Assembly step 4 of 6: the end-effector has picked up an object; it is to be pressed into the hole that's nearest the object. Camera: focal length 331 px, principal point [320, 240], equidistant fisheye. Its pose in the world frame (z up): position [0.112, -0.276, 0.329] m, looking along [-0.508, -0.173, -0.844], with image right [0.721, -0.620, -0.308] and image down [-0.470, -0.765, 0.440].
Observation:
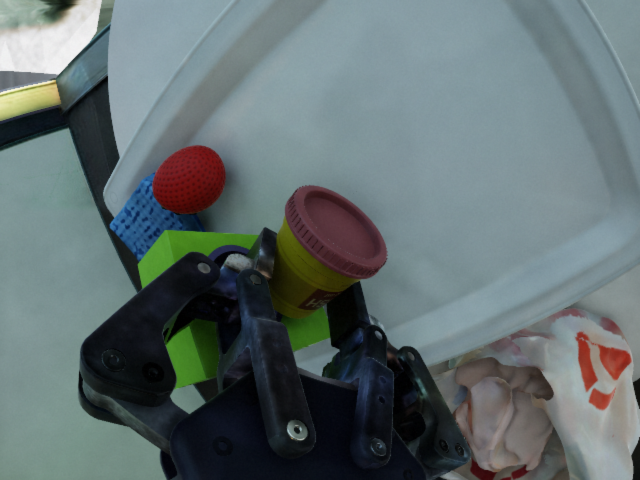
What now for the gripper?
Tilt the object's back end 15° toward the bottom of the picture, pivoting on its leading end. Move the object 11.1 mm toward the top of the picture and 20.2 mm to the near side. Then guide it straight in.

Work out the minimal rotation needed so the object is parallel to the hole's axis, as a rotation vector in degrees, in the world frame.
[0, -2, -15]

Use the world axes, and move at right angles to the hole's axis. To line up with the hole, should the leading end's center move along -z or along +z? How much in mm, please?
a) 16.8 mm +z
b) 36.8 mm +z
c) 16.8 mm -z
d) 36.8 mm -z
a

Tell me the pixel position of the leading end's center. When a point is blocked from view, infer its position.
[287, 289]

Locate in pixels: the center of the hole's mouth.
[245, 289]

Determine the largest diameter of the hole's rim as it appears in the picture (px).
86 px

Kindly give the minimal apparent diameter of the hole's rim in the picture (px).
62 px

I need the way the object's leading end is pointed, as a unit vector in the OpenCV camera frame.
[-0.55, 0.67, 0.51]

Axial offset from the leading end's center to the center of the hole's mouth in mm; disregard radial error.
6.2 mm

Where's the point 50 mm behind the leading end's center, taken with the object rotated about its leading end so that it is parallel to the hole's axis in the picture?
[362, 245]

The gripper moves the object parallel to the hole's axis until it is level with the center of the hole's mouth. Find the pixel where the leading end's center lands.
[280, 294]

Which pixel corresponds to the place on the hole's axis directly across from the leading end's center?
[253, 284]

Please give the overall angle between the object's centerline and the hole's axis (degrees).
15°
